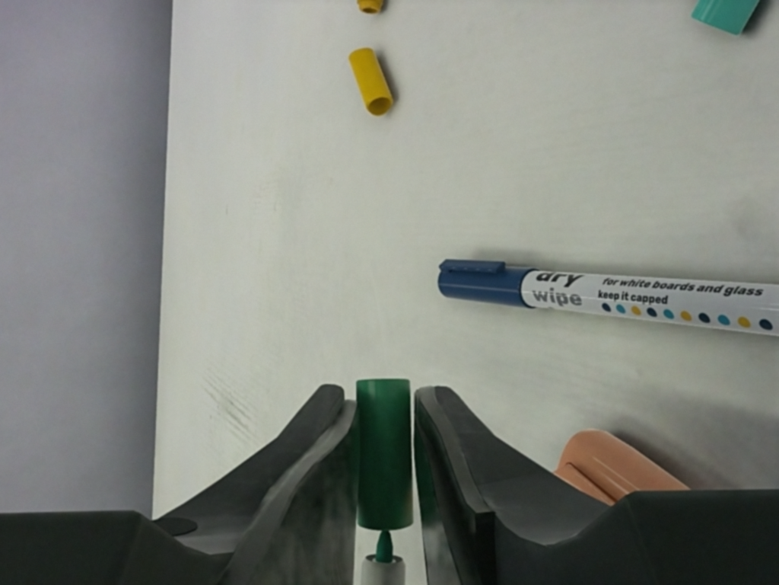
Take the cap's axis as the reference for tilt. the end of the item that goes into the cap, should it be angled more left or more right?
left
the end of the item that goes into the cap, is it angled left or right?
right
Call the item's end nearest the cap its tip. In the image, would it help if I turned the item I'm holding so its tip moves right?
No
